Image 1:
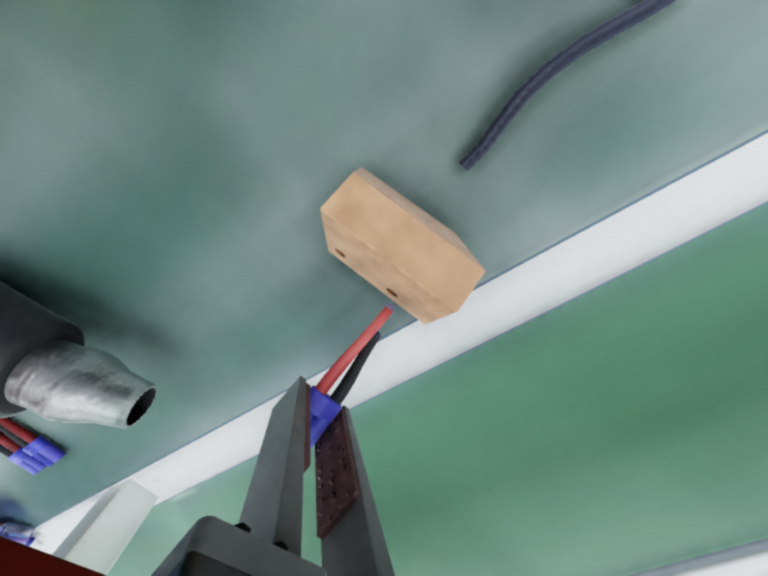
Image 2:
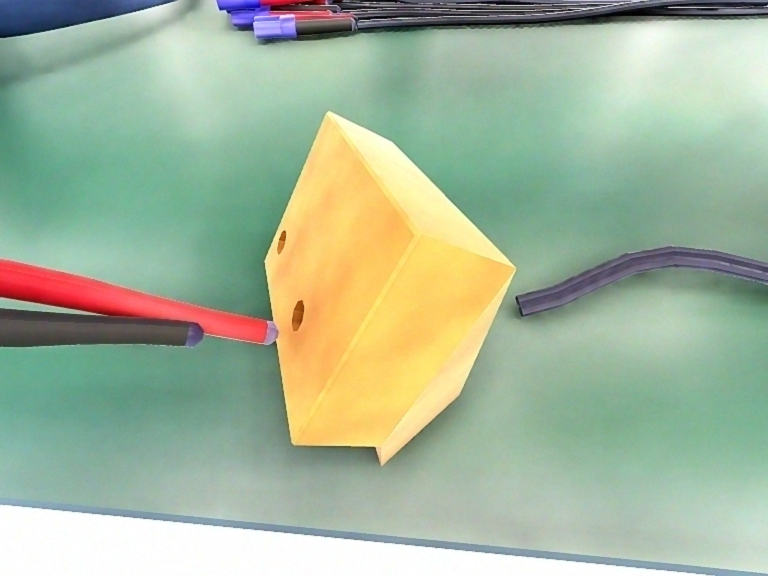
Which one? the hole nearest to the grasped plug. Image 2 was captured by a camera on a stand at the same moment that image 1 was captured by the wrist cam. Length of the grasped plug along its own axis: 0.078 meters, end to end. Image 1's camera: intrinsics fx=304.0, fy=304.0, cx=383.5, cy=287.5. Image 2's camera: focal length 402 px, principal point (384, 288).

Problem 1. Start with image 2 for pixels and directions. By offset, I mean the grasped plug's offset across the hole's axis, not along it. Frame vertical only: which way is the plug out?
Toward the bottom

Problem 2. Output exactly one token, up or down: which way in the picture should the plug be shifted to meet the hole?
up

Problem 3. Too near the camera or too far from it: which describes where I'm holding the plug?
Too near the camera.

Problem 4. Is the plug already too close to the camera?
Yes

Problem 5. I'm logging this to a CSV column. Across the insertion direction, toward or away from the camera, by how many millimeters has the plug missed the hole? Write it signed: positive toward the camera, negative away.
1.0
